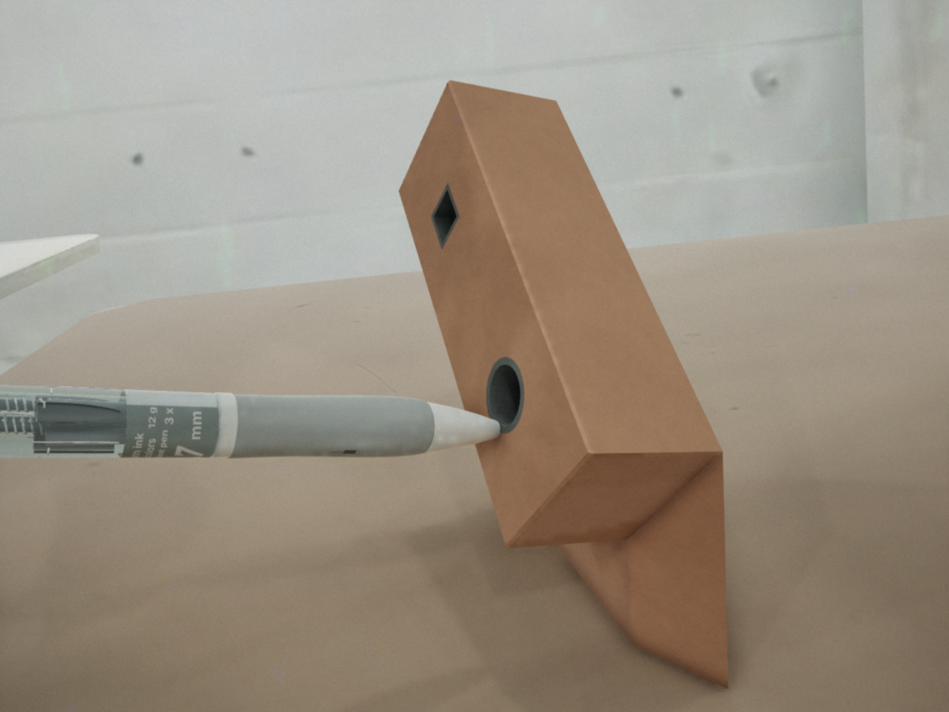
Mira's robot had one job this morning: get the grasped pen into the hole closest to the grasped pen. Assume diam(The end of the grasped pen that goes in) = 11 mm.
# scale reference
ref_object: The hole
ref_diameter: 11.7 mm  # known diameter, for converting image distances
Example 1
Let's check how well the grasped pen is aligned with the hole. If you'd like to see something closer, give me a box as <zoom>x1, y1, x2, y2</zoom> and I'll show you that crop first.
<zoom>320, 300, 560, 540</zoom>
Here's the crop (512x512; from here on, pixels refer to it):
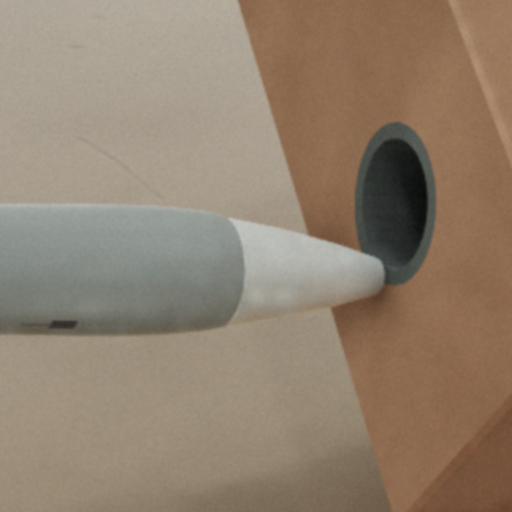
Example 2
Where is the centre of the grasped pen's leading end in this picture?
(376, 275)
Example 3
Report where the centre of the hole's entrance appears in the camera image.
(393, 203)
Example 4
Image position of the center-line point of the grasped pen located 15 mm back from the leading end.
(225, 273)
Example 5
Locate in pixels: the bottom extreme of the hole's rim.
(393, 270)
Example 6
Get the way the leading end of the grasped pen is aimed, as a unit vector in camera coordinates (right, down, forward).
[0.87, 0.05, 0.48]
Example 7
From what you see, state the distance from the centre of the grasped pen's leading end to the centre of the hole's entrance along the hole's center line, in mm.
0.3
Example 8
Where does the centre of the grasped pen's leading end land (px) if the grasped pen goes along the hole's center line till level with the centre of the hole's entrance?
(379, 275)
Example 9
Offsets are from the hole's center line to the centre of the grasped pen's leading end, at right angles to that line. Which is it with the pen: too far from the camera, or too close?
Too far from the camera, 2.6 mm.
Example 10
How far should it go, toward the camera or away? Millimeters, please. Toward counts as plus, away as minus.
+2.6 mm
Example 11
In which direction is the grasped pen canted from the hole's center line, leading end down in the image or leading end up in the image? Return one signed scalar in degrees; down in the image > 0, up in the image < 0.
1.0
